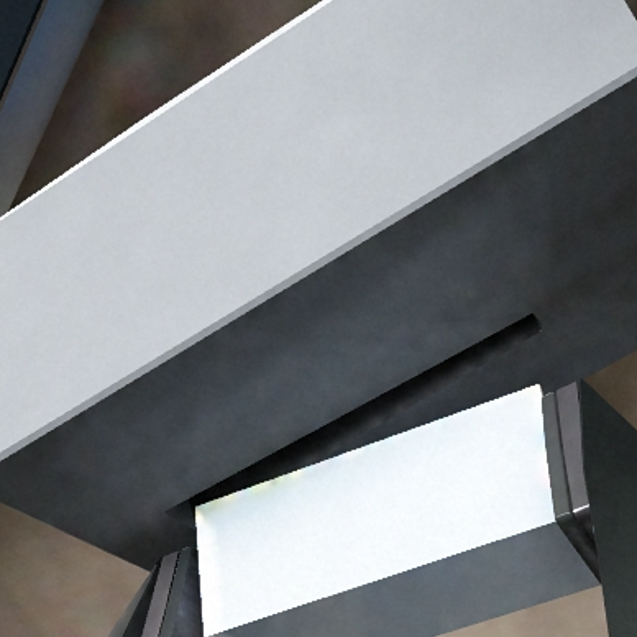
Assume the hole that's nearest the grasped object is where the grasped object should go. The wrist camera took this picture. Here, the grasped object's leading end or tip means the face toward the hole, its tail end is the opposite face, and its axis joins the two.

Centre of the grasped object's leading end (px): [360, 448]
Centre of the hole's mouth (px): [349, 422]
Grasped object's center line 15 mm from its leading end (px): [370, 556]
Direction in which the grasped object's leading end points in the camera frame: [-0.12, -0.85, 0.51]
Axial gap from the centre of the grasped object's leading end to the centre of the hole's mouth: 5.1 mm
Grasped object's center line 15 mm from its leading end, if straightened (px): [396, 552]
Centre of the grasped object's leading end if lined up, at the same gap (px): [360, 455]
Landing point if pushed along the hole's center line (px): [348, 415]

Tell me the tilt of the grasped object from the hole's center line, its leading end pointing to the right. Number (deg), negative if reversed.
+11

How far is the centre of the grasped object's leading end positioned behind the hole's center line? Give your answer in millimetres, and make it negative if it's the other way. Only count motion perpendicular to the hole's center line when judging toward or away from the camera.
-1.5

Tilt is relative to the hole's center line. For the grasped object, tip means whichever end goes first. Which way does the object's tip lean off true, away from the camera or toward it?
Away

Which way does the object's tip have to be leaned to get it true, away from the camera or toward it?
Toward
